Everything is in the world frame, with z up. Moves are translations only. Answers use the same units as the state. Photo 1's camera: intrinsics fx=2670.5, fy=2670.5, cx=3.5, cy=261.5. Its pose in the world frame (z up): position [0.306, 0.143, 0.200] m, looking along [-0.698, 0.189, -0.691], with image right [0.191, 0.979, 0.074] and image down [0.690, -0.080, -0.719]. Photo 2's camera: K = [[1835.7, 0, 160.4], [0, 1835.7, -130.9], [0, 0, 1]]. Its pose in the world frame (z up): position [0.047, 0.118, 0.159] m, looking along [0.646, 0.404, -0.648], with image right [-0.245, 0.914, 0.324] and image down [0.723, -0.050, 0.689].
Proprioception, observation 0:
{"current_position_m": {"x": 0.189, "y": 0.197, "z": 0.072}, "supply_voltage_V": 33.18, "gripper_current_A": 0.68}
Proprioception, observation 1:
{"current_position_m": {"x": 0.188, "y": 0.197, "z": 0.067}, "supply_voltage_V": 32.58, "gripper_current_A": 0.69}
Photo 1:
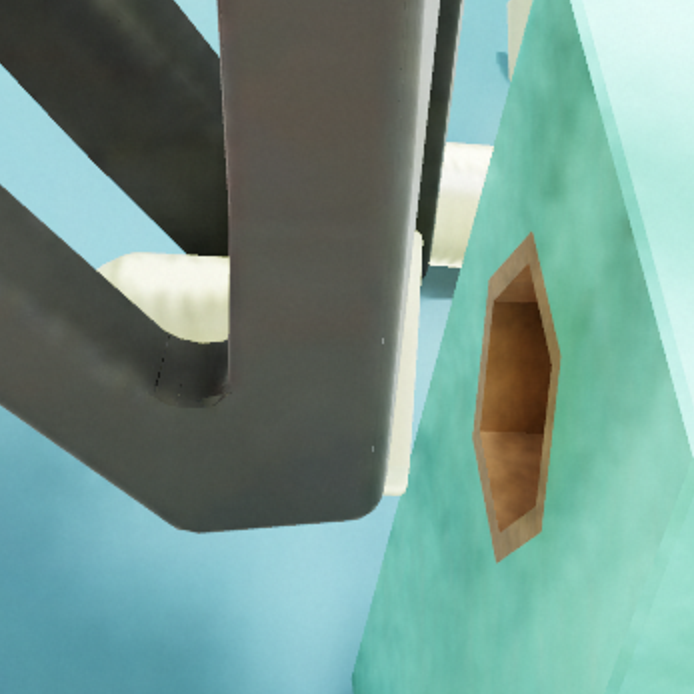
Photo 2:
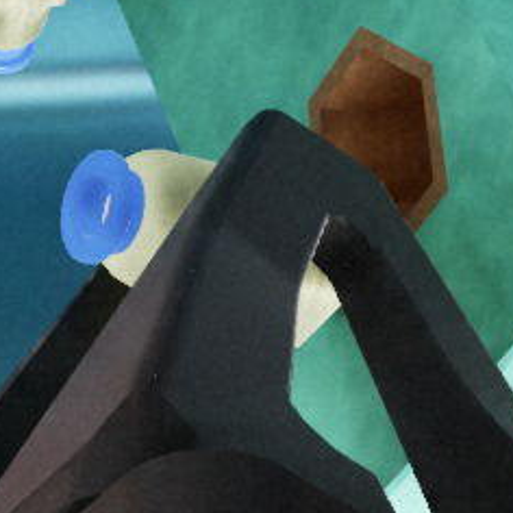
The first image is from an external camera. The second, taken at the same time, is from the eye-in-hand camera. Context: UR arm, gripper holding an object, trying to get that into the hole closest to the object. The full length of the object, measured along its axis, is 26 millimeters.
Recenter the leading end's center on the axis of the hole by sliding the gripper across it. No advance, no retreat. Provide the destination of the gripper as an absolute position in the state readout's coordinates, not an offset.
{"x": 0.182, "y": 0.198, "z": 0.058}
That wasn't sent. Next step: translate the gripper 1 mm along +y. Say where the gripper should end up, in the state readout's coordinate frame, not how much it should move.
{"x": 0.188, "y": 0.198, "z": 0.067}
